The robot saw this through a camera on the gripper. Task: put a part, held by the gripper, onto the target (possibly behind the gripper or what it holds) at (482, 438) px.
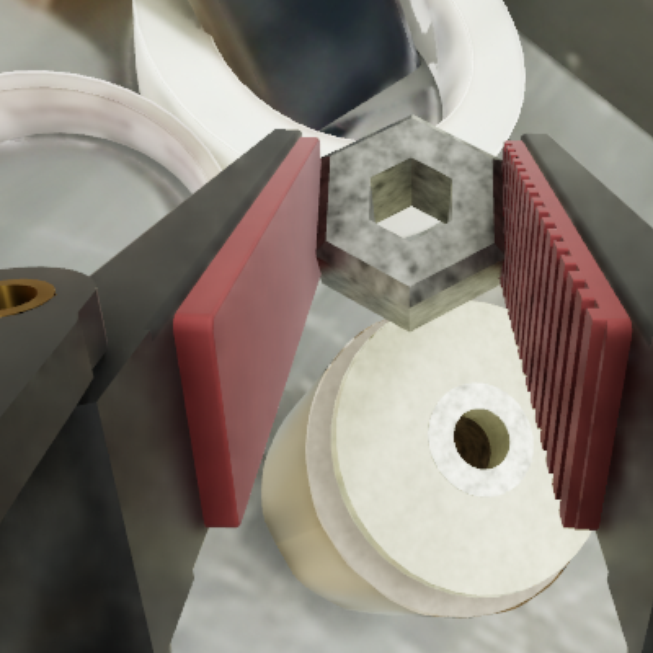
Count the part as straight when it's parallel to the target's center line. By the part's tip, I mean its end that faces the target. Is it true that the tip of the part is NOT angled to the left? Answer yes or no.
yes
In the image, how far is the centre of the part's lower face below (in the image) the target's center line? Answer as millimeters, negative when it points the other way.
-25.8
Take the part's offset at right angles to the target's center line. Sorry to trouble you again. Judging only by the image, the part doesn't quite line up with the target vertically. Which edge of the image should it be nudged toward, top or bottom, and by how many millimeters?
Bottom, 25.8 mm
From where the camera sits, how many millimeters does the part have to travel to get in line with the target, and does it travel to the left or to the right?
30.0 mm, to the right
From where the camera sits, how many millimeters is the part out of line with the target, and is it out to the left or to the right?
30.0 mm, to the left
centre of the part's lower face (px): (411, 243)
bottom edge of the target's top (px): (486, 596)
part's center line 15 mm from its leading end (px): (410, 200)
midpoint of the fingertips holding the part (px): (411, 205)
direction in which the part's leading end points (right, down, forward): [-0.01, 0.31, 0.95]
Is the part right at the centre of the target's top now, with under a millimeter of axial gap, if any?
no
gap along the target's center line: 36.3 mm
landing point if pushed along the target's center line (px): (356, 314)
